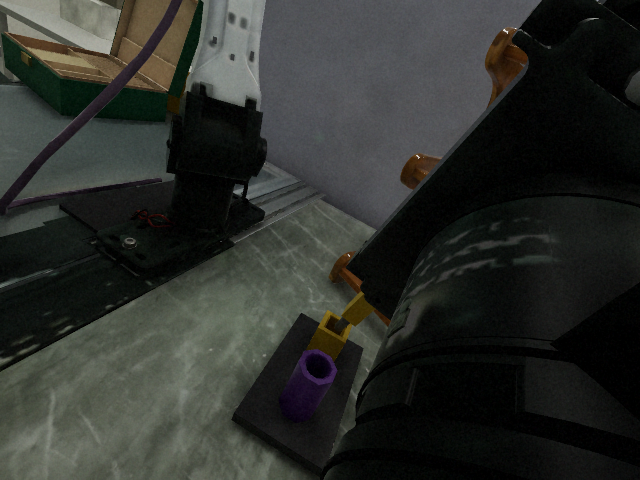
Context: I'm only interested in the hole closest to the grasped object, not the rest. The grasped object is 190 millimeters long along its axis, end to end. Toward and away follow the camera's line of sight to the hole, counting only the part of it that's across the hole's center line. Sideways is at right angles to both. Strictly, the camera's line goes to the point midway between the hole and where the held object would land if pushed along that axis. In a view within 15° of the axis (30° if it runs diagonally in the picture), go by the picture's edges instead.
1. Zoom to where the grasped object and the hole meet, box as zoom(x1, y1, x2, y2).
zoom(280, 280, 380, 380)
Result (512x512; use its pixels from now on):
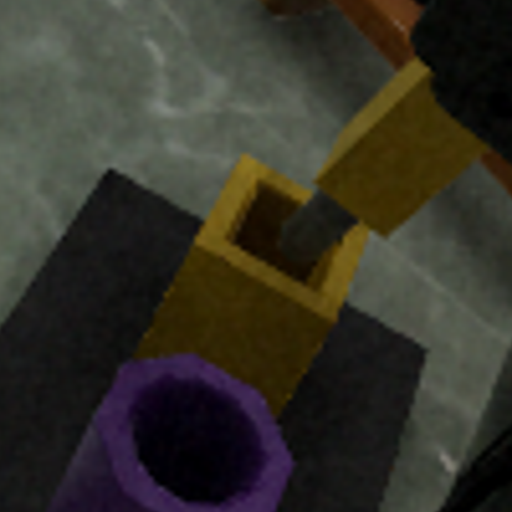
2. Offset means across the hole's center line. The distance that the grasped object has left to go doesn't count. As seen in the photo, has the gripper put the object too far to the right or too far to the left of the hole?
It has put it too far to the right.
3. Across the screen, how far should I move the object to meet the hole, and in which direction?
2 mm to the left
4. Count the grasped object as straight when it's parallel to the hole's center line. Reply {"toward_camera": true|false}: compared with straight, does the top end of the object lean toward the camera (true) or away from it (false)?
{"toward_camera": true}
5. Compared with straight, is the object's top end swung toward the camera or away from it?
The top end is swung toward the camera.
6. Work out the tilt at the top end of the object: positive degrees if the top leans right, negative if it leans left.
+12°
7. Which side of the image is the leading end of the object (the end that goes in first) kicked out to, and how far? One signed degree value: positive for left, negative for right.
12°
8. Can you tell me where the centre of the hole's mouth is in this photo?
(286, 233)
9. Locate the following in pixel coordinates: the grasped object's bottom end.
(293, 248)
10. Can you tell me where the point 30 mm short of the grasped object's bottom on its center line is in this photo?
(390, 157)
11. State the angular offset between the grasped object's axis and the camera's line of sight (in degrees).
42°
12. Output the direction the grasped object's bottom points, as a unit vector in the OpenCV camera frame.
[-0.46, 0.64, 0.61]
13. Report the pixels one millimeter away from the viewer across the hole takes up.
4.0
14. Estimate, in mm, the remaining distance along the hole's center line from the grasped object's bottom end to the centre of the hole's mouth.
2 mm
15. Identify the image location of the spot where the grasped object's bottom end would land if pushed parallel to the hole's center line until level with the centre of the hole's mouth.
(288, 257)
